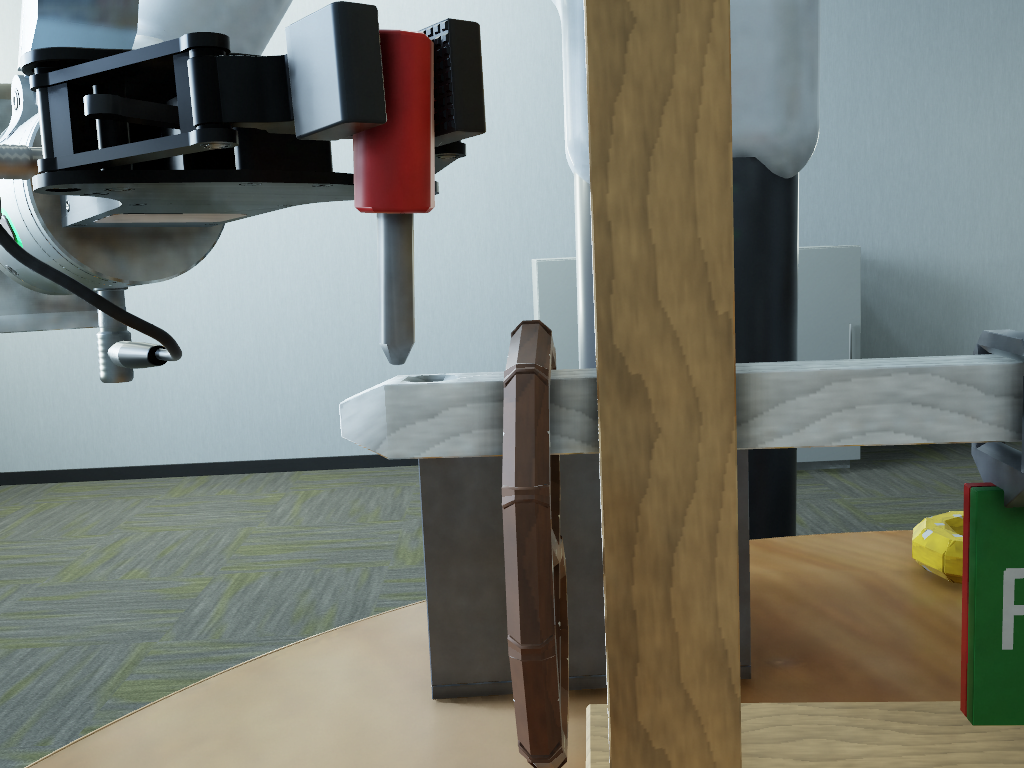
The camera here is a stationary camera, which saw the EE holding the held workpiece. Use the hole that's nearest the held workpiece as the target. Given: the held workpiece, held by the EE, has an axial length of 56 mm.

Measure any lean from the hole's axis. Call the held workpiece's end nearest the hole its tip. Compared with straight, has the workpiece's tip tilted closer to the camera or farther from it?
Farther from the camera.

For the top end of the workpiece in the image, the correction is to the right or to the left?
left

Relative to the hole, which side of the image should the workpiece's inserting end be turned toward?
Right

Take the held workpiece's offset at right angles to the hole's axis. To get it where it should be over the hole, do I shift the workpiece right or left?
right

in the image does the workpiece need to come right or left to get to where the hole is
right
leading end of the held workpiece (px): (397, 364)
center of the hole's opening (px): (430, 378)
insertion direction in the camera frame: [0.05, 0.99, 0.13]
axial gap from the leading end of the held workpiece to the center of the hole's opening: 2.5 mm
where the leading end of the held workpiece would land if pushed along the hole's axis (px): (398, 378)
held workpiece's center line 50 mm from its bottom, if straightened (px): (379, 74)
